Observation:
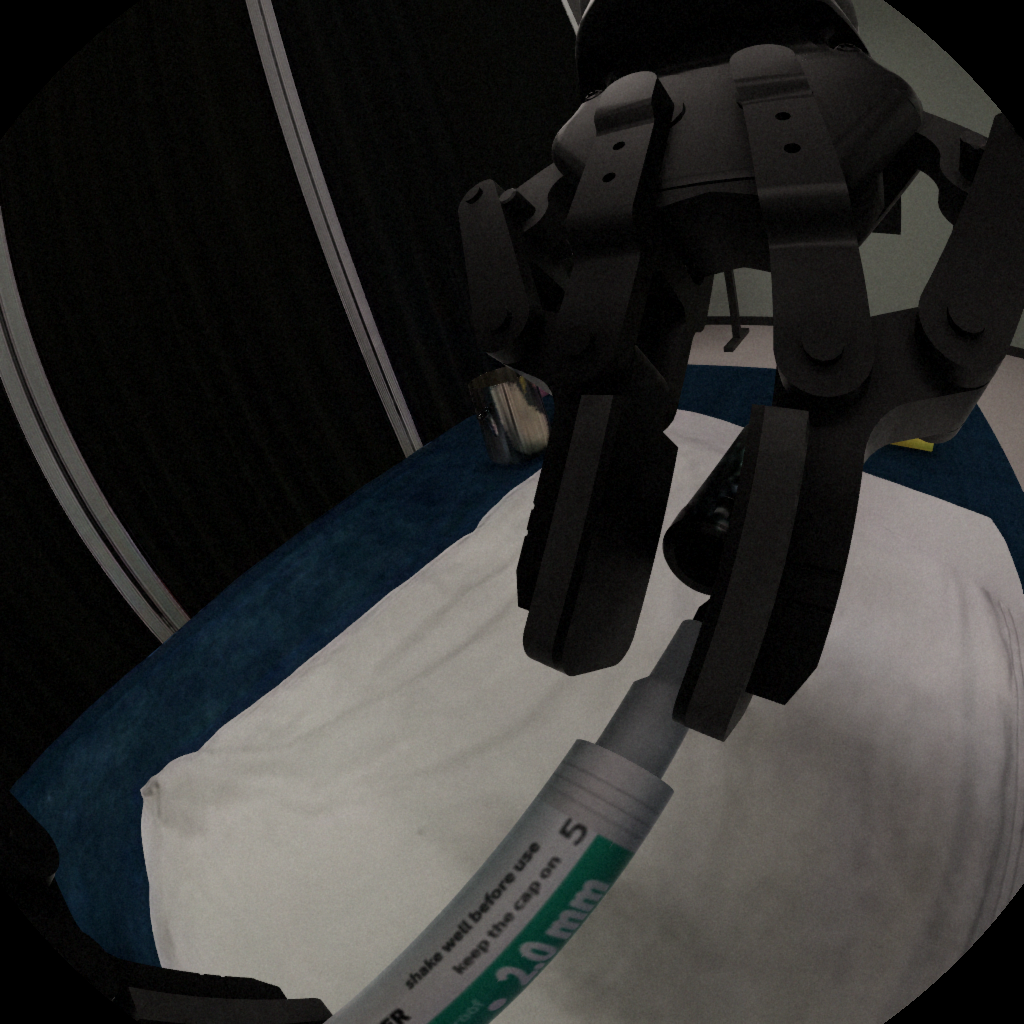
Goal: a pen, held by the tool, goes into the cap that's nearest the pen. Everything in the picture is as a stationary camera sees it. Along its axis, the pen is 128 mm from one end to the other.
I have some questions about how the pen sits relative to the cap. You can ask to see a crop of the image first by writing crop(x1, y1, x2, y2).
crop(560, 500, 860, 800)
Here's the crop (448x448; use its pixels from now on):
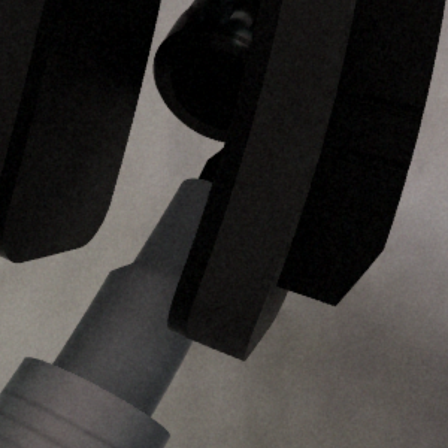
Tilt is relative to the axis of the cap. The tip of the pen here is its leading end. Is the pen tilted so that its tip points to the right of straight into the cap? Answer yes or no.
no
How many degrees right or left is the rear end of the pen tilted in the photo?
3° right.
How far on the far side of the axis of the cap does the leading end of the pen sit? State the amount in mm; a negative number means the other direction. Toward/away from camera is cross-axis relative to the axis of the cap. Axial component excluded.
7
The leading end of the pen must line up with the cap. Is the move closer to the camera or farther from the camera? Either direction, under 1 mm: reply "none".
closer
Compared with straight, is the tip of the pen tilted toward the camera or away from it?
The tip is tilted 8° toward the camera.
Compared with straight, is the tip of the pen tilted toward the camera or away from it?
The tip is tilted 8° toward the camera.
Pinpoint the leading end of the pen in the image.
(229, 150)
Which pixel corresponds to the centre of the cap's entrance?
(217, 90)
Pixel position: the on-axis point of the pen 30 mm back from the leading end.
(104, 386)
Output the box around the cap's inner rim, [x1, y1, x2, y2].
[171, 47, 266, 130]
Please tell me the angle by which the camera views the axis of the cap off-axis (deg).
46 degrees
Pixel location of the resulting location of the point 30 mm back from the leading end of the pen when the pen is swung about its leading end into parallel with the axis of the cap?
(99, 370)
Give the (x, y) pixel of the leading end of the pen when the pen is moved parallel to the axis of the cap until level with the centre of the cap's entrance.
(232, 143)
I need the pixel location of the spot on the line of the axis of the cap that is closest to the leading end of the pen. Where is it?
(214, 97)
